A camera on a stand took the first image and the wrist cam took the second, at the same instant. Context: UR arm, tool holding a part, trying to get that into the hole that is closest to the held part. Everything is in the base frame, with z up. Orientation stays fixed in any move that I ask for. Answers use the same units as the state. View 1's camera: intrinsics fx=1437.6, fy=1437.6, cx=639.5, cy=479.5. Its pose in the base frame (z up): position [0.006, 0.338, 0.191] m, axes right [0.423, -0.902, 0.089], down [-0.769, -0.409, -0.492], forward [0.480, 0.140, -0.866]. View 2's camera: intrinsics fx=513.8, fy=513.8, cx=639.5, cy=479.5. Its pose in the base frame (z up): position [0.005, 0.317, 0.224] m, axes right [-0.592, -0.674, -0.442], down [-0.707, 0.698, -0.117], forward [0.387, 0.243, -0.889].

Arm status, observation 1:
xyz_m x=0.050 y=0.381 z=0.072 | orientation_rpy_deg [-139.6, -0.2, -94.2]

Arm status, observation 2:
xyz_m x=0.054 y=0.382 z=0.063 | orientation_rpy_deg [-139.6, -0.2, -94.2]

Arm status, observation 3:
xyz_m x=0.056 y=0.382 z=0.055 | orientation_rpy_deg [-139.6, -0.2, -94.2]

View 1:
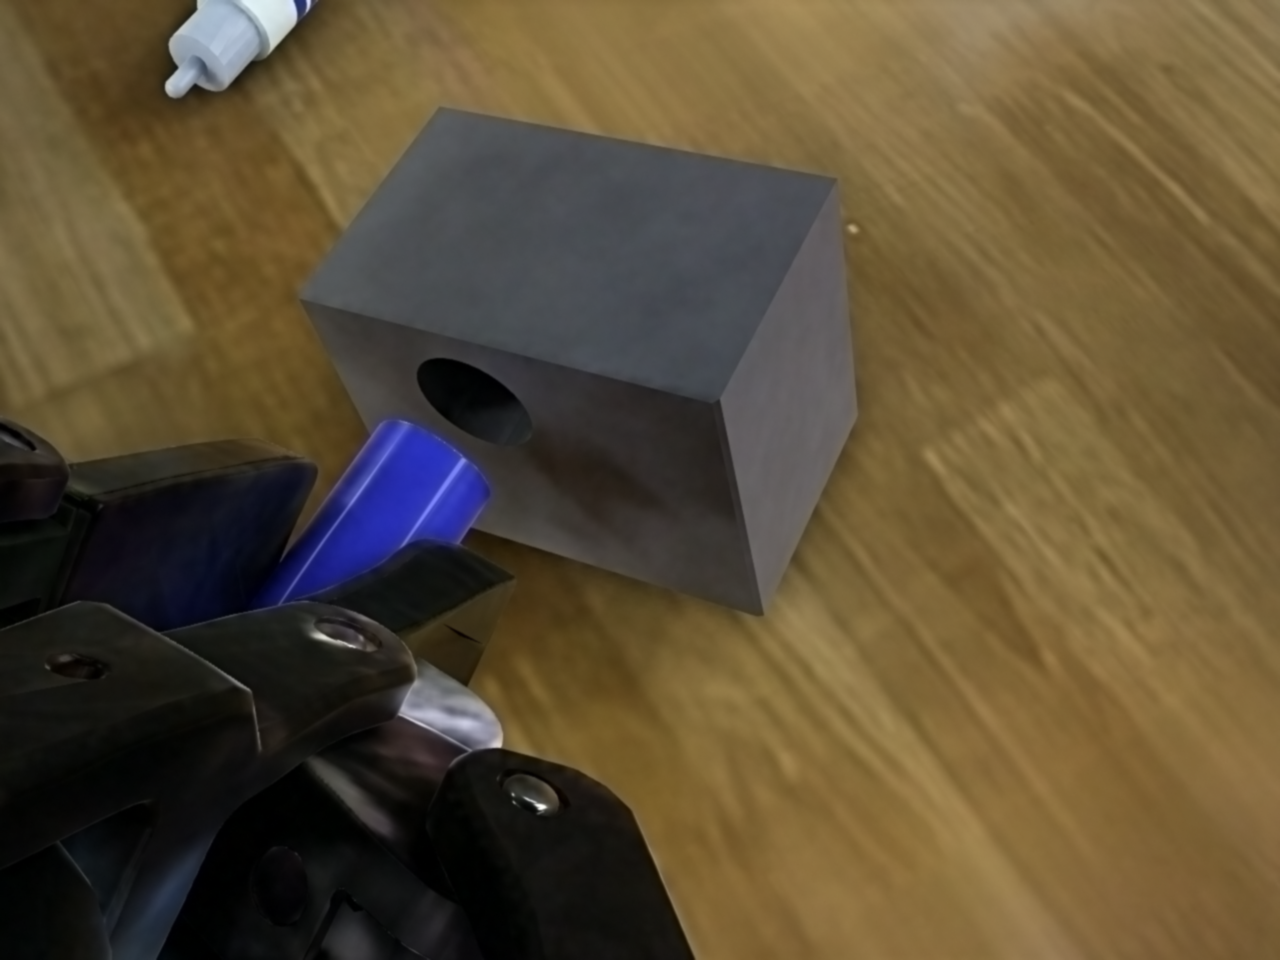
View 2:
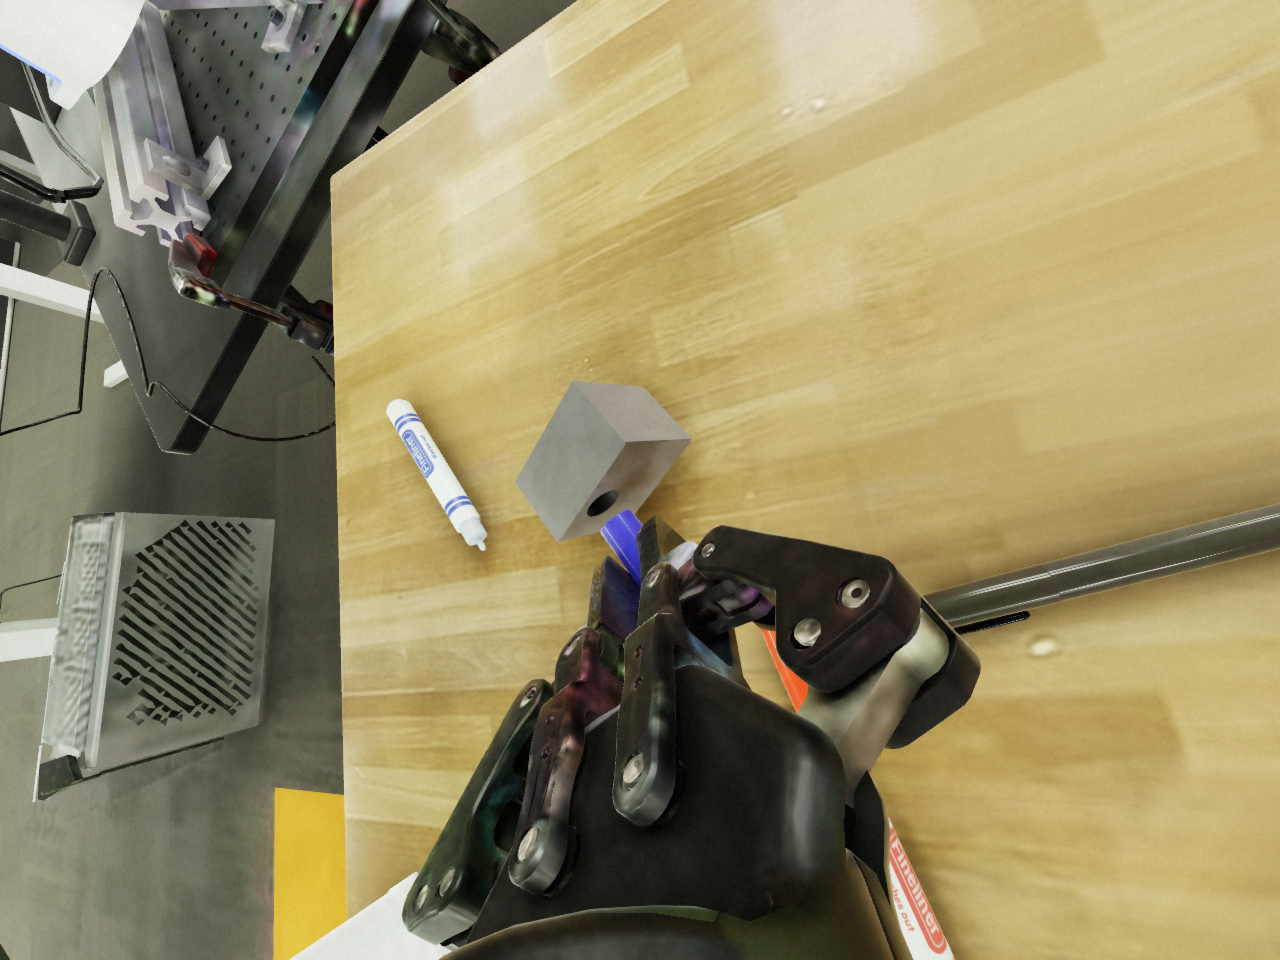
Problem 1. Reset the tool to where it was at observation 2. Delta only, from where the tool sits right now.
x=-0.002 y=0.000 z=0.008
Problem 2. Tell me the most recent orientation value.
[-139.6, -0.2, -94.2]
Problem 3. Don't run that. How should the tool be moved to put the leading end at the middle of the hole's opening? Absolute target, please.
x=0.066 y=0.383 z=0.052
